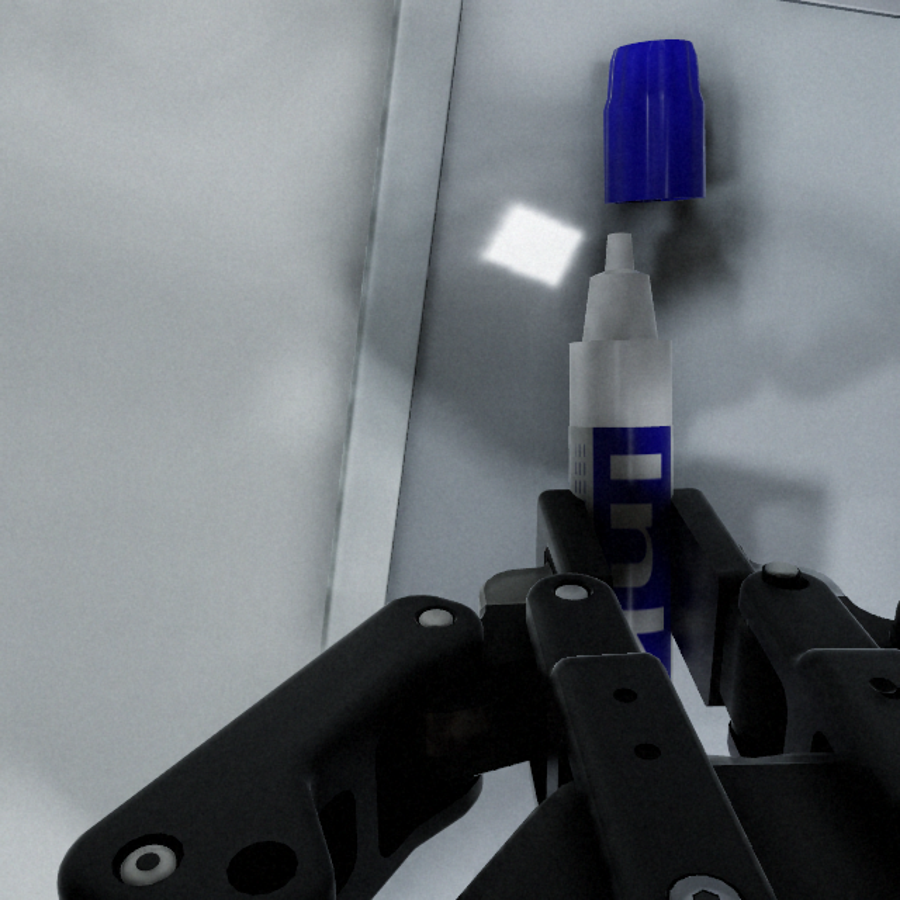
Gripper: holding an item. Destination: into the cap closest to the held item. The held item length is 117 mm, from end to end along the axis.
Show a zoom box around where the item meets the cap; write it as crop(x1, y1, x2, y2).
crop(430, 150, 800, 520)
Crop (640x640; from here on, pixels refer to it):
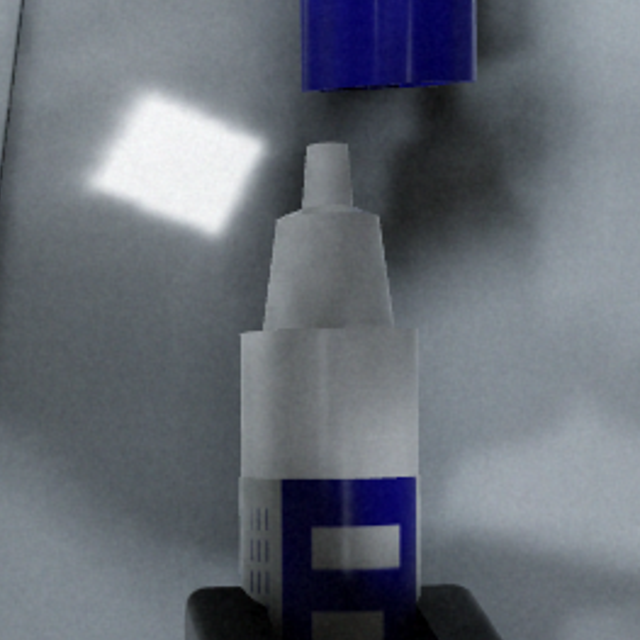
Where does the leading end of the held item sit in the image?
(327, 145)
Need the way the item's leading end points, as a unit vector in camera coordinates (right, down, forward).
[-0.01, -1.00, -0.06]
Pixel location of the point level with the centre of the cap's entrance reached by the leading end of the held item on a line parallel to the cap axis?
(326, 85)
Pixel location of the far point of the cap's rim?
(386, 88)
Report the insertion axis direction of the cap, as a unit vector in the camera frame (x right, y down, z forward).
[-0.05, -0.97, -0.22]
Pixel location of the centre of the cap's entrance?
(387, 86)
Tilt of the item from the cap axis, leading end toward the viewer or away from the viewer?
Away
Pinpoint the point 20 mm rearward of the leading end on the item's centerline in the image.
(327, 348)
